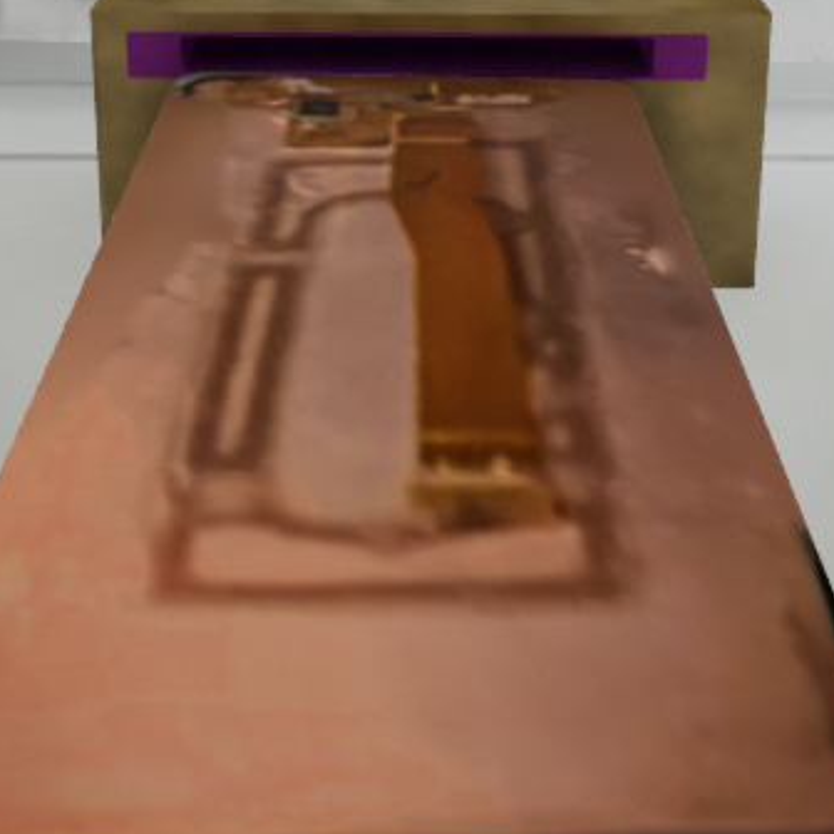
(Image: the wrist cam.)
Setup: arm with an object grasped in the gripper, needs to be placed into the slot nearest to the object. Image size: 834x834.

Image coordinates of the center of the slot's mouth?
[417, 56]
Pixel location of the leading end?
[403, 83]
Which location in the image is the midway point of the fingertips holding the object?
[391, 607]
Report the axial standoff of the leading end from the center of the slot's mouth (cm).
0.1
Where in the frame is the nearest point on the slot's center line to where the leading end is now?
[417, 58]
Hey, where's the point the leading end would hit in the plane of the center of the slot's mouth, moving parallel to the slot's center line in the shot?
[403, 81]
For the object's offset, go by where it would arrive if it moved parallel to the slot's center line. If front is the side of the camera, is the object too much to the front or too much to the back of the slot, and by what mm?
Too much to the back, 4 mm.
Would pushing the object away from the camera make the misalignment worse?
Yes
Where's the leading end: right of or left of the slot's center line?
Left
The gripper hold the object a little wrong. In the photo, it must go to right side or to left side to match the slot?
Right side
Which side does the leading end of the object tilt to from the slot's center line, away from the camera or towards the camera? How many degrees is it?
0°
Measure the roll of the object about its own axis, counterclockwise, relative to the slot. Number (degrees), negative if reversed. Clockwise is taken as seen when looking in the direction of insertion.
-1
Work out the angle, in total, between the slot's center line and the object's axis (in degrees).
1
